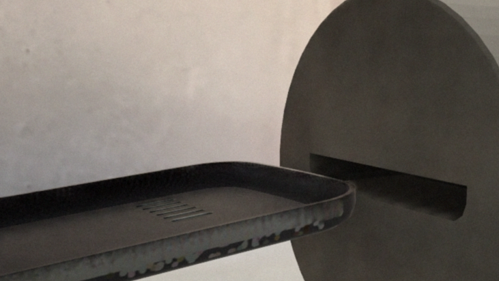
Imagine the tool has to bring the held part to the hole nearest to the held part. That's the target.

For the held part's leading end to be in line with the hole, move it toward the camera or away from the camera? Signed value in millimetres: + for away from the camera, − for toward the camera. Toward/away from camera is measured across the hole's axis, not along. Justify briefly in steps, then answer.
Leading end at (300, 182), hole at (377, 183)
Gap along the axis ≈ 19.9 mm
Pushed straight in, it lands at (378, 174)
Its miss has a component of 2.3 px toward the camera
Scale that way ≈ 2.82 px/mm
Offset = 2.3 / 2.82 = 0.8 mm
Final answer: 0.8
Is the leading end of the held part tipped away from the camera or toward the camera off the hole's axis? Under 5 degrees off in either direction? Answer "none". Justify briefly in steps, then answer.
Leading end at (300, 182)
50 mm back along its center line: (42, 237)
If it were straight, that would be at (38, 211)
The difference has a component of 0.3 px toward the camera
At about 1.47 px/mm, that's 0.3 / 1.47 = 0.2 mm
Its tail end leans asin(0.2 / 50) = 0° that way
Final answer: none
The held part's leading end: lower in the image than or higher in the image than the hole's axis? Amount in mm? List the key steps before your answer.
Leading end at (300, 182), hole at (377, 183)
Gap along the axis ≈ 19.9 mm
Pushed straight in, it lands at (378, 174)
Its miss has a component of 9.6 px up in the image
Scale that way ≈ 4.59 px/mm
Offset = 9.6 / 4.59 = 2.1 mm
Final answer: higher, 2.1 mm
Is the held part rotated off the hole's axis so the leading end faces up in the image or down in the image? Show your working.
Leading end at (300, 182)
50 mm back along its center line: (42, 237)
If it were straight, that would be at (38, 211)
The difference has a component of 26.5 px down in the image
At about 6.22 px/mm, that's 26.5 / 6.22 = 4.3 mm
Its tail end leans asin(4.3 / 50) = 5° that way, so its leading end points up in the image
Final answer: up
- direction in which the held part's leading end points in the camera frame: [0.79, -0.15, 0.59]
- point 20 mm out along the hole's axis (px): (299, 193)
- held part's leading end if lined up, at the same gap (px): (300, 193)
